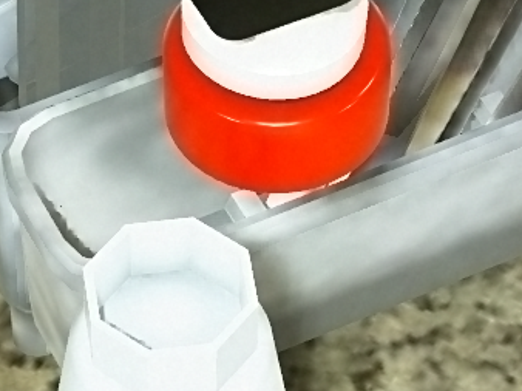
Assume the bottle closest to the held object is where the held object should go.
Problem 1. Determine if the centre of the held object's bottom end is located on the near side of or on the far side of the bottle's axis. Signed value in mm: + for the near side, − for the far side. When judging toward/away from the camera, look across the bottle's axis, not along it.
-8.7
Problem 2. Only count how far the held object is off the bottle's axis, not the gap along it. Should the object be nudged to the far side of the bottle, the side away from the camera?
No
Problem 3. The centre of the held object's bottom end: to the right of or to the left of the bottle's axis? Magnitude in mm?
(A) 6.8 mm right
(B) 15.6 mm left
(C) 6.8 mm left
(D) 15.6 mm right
D
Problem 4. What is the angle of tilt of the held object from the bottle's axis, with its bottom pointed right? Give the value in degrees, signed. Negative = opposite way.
+1
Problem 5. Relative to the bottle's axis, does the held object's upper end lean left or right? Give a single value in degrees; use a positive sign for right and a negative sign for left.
-1
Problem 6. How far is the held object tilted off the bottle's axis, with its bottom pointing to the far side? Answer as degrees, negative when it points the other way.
0
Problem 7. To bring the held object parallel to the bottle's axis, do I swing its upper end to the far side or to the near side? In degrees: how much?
0°
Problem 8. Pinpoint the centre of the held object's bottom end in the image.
(276, 104)
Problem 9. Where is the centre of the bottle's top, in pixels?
(170, 286)
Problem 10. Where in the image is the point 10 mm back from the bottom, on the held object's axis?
(276, 60)
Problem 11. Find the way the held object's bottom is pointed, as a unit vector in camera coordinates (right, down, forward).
[0.04, 0.60, 0.80]
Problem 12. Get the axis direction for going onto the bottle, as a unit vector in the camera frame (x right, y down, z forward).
[0.03, 0.60, 0.80]
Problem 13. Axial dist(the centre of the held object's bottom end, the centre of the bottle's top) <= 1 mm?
No
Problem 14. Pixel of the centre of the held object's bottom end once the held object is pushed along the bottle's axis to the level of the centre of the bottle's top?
(272, 242)
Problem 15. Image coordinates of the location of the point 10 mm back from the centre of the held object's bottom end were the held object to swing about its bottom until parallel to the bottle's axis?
(277, 60)
